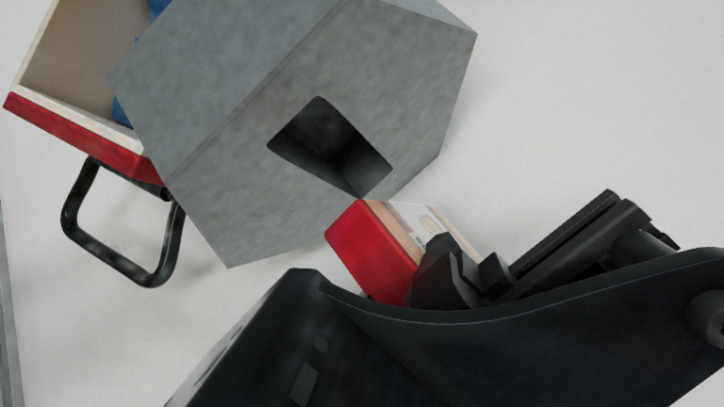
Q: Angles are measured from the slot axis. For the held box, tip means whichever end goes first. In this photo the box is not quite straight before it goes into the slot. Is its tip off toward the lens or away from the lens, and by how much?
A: Toward the lens, 1.9°

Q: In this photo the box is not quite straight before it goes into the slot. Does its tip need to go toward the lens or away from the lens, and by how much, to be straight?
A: Away from the lens, 1.9°

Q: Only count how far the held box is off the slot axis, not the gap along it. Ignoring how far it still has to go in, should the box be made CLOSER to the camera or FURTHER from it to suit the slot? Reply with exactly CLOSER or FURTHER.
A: CLOSER

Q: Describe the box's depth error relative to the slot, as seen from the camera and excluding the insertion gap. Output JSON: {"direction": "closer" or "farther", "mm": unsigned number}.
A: {"direction": "farther", "mm": 8.3}

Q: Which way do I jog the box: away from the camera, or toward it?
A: toward
